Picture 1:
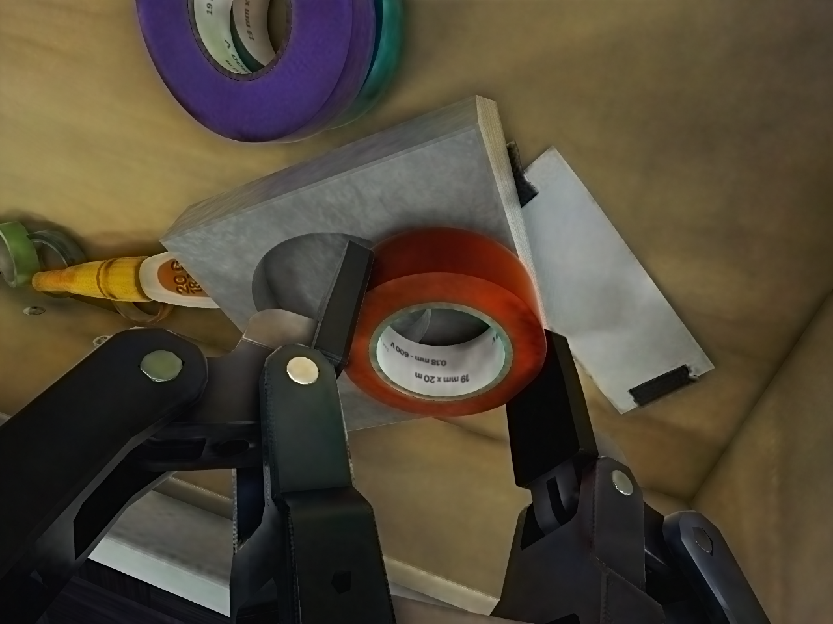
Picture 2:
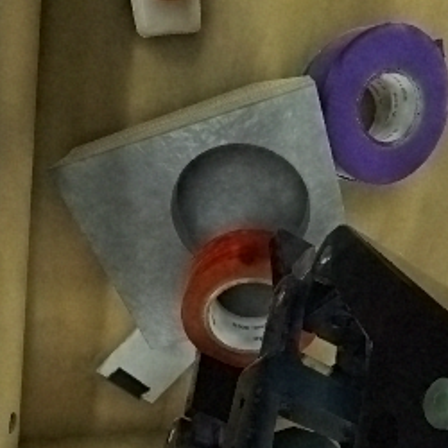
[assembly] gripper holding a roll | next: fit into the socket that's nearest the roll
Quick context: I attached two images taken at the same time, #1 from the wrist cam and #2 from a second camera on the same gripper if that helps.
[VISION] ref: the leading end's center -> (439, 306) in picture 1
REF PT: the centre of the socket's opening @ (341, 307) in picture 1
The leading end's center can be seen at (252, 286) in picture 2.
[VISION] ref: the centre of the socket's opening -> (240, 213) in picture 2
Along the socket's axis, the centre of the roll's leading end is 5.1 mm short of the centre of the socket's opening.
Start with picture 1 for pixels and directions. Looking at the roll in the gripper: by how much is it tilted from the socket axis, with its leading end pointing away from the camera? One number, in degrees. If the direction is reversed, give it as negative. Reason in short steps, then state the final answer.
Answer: Leading end at (439, 306)
10 mm back along its center line: (439, 332)
If it were straight, that would be at (438, 332)
The difference has a component of 0.2 px towards the camera
At about 2.7 px/mm, that's 0.2 / 2.7 = 0.1 mm
Its rear end leans asin(0.1 / 10) = 1° that way, so its leading end points away from the camera
Final answer: 1

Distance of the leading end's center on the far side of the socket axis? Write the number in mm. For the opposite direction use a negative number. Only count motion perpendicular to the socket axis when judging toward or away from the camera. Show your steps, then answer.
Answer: Picture 1: leading end at (439, 306), socket at (341, 307)
Picture 2: leading end at (252, 286), socket at (240, 213)
Let g be the gap along the axis, d the offset away from picture 1's camera, and s the offset to the right in picture 1
s ≈ 27.9 mm
In picture 1 it looks -7.4 mm out along the axis: 0.7 g + 0.71 d - 0.1 s = -7.4
In picture 2 it looks 7.8 mm across the axis (right is positive): -0.99 d - 0.13 s = 7.8
Solving: g = 5.1 mm, d = -11.5 mm
Final answer: -11.5

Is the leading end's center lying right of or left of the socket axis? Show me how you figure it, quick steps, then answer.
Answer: Leading end at (439, 306), socket at (341, 307)
Gap along the axis ≈ 5.1 mm
Pushed straight in, it lands at (440, 295)
Its miss has a component of 94.7 px right
Scale that way ≈ 3.4 px/mm
Offset = 94.7 / 3.4 = 27.9 mm
Final answer: right
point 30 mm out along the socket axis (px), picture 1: (319, 387)
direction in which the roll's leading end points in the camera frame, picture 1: [0.05, -0.67, 0.74]
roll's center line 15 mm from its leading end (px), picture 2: (251, 309)
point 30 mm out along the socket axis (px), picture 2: (236, 253)
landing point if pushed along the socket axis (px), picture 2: (252, 278)

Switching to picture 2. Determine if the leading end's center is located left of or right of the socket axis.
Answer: right

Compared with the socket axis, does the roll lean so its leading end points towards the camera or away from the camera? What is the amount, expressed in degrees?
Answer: towards, 1°
